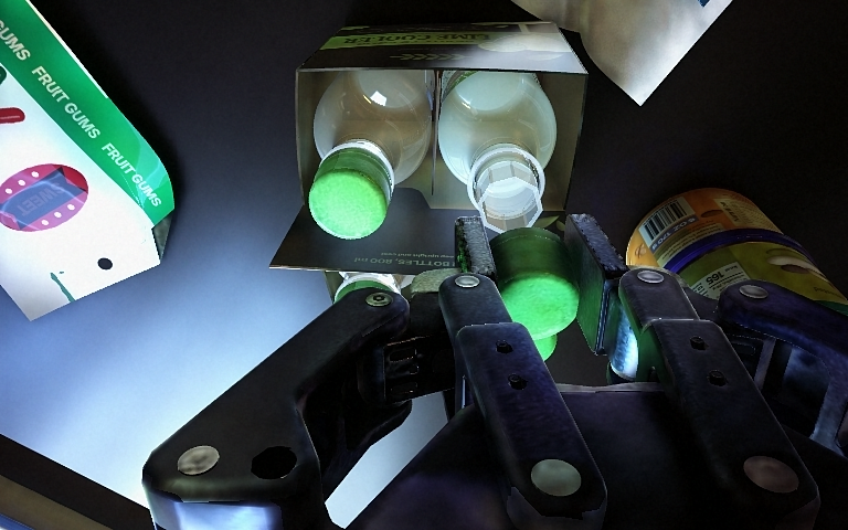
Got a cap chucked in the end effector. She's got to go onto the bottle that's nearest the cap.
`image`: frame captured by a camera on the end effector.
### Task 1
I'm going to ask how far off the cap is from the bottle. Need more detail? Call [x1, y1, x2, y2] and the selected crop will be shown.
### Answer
[400, 130, 610, 340]
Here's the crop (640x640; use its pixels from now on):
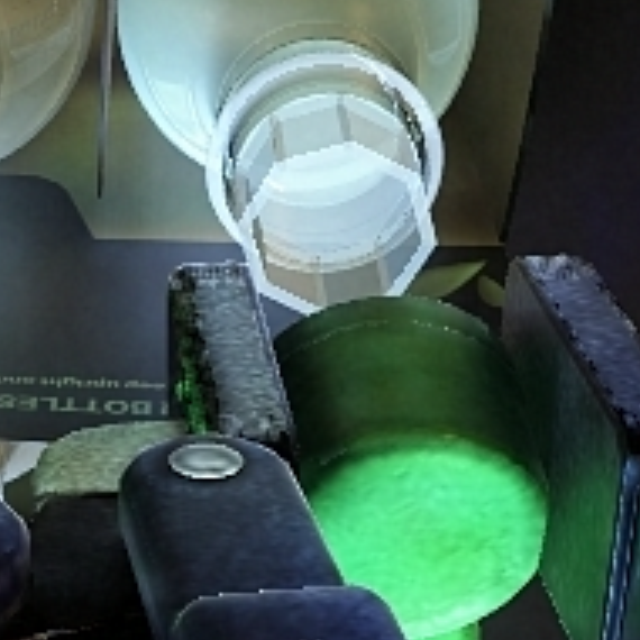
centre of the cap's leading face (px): (375, 409)
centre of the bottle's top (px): (336, 233)
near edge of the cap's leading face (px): (356, 297)
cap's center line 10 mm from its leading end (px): (392, 484)
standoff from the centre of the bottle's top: 3.26 cm
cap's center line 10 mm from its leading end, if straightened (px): (387, 469)
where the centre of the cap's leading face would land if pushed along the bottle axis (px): (346, 249)

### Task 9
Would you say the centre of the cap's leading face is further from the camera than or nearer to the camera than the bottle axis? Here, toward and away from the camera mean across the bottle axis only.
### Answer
further

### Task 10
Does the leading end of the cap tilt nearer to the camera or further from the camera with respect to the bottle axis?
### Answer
nearer

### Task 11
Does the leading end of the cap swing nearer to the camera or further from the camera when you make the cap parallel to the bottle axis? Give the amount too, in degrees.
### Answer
9.8° further
